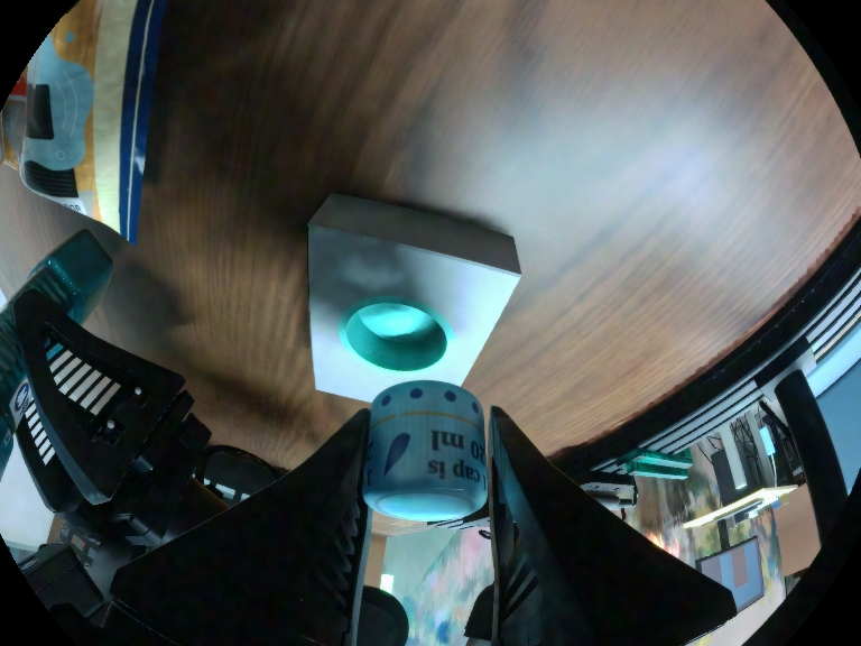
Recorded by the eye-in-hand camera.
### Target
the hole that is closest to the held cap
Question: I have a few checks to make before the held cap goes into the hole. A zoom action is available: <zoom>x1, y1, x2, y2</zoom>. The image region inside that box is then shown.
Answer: <zoom>250, 260, 540, 550</zoom>
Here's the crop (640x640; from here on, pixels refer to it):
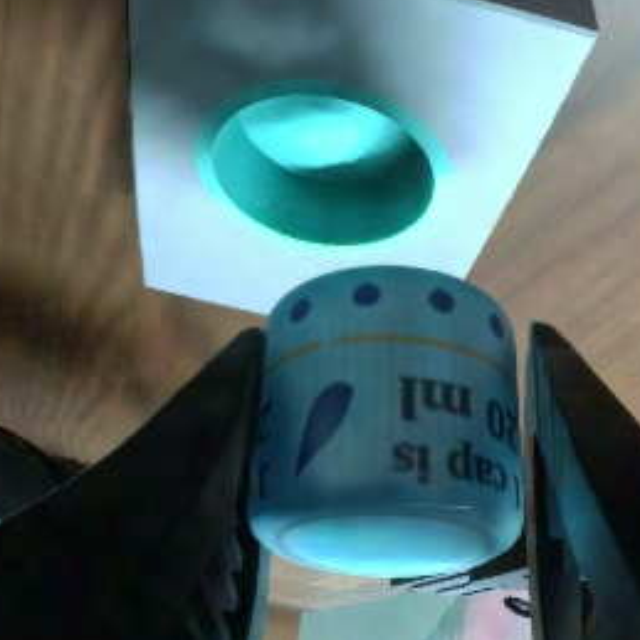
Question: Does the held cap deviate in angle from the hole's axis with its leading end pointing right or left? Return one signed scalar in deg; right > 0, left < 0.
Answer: -4
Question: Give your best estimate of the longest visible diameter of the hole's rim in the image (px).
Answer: 224
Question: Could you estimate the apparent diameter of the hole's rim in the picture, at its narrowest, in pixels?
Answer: 146
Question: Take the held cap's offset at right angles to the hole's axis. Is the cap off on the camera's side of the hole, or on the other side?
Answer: the camera's side
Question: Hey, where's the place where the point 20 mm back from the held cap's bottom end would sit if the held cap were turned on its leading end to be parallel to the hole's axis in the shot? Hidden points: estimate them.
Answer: [374, 475]
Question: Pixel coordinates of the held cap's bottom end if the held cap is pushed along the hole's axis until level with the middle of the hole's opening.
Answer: [405, 178]
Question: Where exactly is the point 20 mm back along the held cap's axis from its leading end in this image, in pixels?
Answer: [386, 471]
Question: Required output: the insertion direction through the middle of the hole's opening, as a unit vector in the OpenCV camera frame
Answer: [0.09, -0.71, 0.69]
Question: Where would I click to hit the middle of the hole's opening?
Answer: [321, 178]
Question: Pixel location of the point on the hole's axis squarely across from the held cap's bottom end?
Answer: [290, 333]
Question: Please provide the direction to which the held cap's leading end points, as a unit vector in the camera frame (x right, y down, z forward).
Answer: [0.01, -0.65, 0.76]
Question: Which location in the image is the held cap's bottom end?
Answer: [389, 337]
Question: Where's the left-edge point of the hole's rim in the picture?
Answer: [212, 160]
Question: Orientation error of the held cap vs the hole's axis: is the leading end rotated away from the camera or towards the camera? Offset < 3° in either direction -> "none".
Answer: away
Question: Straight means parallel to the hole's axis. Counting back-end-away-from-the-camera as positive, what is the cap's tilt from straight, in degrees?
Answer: -6 degrees
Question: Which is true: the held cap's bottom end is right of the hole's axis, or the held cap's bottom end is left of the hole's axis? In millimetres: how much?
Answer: 13.6 mm right
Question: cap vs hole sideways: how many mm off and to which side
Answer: 13.6 mm, right
